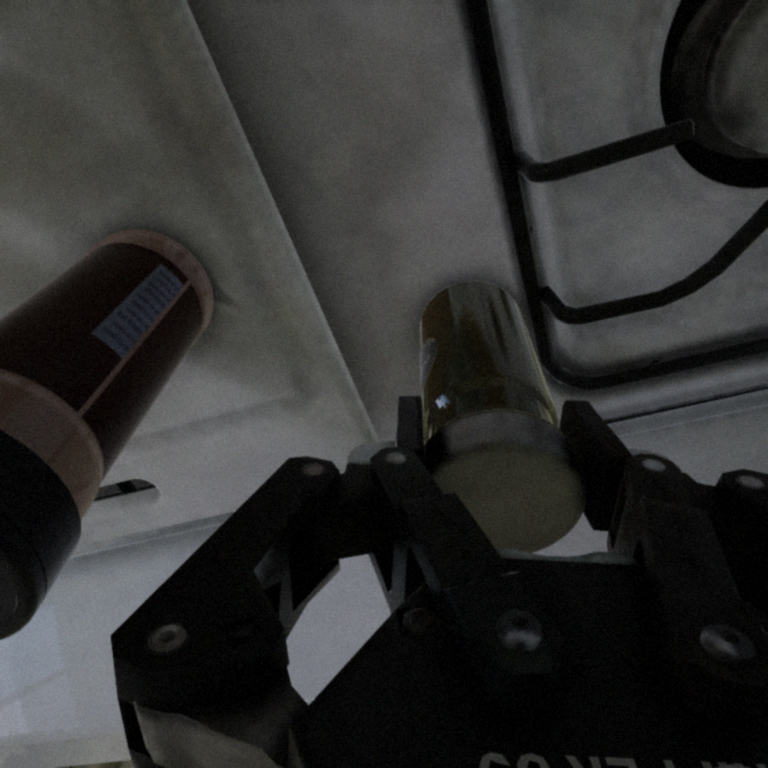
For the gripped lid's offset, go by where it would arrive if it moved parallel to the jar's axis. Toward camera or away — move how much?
4.6 mm away from the camera.
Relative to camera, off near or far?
Near
